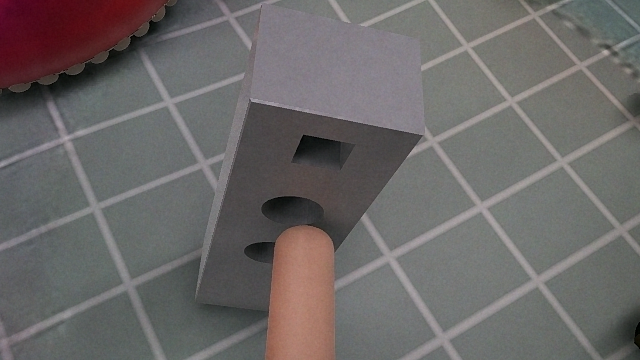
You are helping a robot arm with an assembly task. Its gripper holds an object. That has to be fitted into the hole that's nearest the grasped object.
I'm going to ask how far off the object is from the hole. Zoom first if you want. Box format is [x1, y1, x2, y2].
[170, 110, 420, 360]
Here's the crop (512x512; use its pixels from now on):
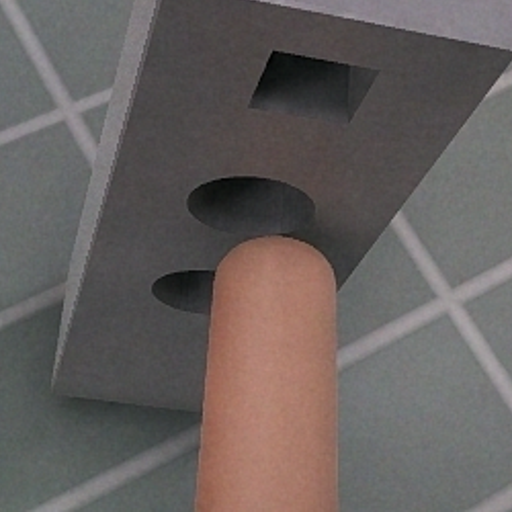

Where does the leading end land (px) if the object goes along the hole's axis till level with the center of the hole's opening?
[277, 236]

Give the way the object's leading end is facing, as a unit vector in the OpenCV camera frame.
[0.01, -0.67, 0.74]

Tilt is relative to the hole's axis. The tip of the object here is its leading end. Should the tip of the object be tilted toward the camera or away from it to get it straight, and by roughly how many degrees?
Toward the camera, 17.2°

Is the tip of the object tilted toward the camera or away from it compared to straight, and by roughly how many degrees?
Away from the camera, 17.2°

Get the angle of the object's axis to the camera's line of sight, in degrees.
48.2°

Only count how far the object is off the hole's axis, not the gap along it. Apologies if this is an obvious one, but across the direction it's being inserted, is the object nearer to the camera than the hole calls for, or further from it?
further

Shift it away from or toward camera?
Toward

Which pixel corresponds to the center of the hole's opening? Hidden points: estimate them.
[251, 207]

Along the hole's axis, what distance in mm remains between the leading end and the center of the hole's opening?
4.1 mm

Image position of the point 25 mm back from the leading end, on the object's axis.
[269, 426]

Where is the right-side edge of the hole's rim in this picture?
[315, 211]

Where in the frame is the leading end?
[275, 264]

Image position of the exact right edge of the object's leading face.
[329, 267]
